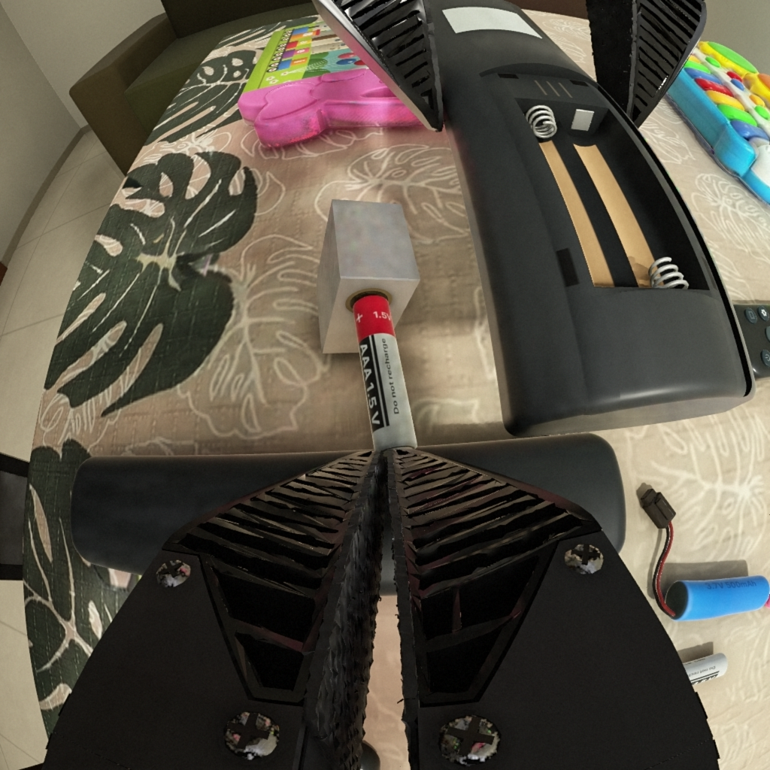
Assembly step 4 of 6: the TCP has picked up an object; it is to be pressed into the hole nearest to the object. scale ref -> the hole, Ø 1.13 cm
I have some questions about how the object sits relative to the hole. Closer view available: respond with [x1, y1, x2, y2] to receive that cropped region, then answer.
[250, 210, 460, 420]
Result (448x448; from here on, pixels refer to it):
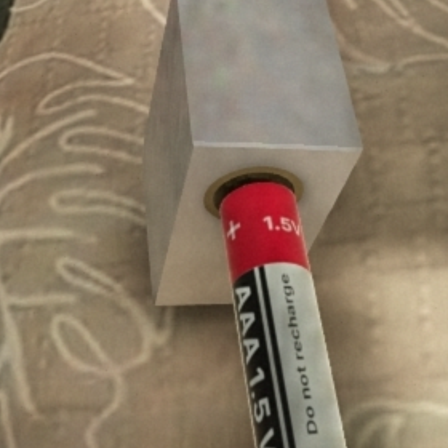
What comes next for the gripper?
Swing the object's tail end 4 degrees to the far side, pivoting on its leading end. Move the object 2.5 mm to the far side. Then guide it straight in.
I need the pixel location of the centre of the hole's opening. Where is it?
[253, 196]
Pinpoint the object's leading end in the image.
[256, 197]
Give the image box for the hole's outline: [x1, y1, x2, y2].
[213, 172, 293, 218]
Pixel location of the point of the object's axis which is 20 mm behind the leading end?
[279, 325]
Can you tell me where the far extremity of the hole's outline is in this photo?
[257, 217]
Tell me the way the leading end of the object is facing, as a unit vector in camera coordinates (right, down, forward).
[-0.16, -0.90, 0.41]
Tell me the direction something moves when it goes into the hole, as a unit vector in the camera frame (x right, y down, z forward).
[-0.15, -0.92, 0.36]
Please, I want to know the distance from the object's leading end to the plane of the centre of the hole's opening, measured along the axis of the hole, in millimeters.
1.8
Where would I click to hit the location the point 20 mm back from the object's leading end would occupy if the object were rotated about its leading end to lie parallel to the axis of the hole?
[277, 330]
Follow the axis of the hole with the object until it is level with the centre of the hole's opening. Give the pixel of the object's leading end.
[254, 185]
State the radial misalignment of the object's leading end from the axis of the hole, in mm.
2.5
